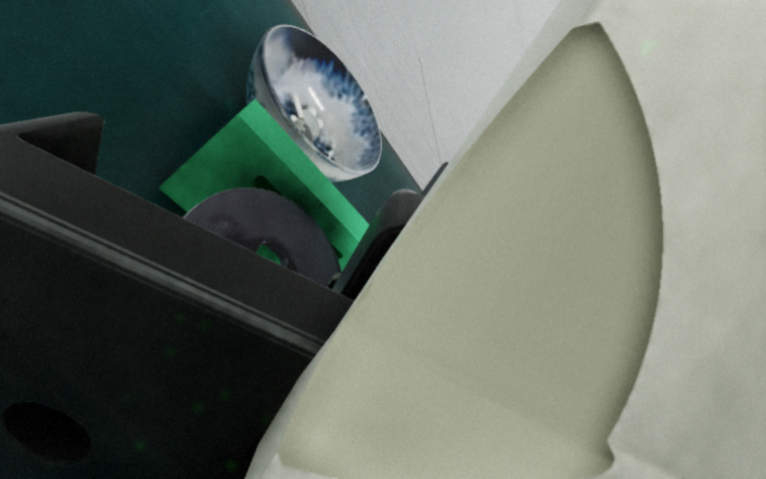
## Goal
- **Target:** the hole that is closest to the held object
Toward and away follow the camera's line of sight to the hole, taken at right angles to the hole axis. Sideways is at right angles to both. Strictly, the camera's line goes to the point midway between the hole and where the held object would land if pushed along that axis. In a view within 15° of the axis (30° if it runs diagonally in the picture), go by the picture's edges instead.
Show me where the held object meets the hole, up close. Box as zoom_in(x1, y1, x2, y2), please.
zoom_in(190, 110, 370, 290)
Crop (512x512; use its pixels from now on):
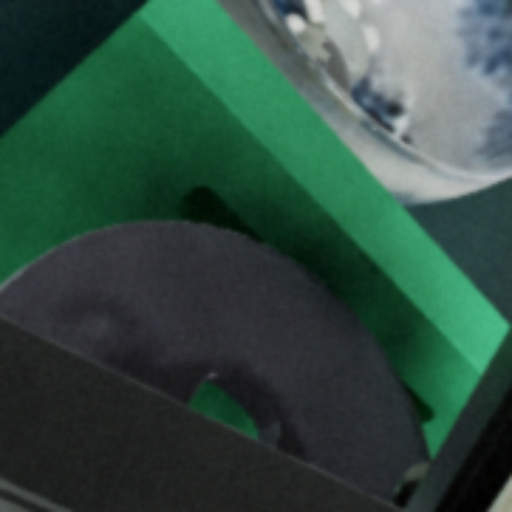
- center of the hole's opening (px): (312, 317)
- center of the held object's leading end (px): (336, 308)
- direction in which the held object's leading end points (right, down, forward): [0.23, -0.68, 0.70]
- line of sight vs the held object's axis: 47°
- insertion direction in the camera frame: [0.18, -0.65, 0.74]
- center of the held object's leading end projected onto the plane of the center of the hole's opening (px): (342, 297)
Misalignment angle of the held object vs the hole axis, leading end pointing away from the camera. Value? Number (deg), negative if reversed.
-4
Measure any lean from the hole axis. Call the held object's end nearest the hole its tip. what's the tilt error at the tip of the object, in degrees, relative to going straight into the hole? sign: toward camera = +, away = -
+4°
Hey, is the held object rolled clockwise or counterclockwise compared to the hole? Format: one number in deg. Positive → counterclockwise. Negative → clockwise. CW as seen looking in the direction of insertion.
-1
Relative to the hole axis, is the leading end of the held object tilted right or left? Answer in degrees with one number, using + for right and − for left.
1
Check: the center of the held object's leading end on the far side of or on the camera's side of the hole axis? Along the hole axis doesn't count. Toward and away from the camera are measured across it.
camera's side
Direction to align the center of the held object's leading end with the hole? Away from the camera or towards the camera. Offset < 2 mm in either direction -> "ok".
away
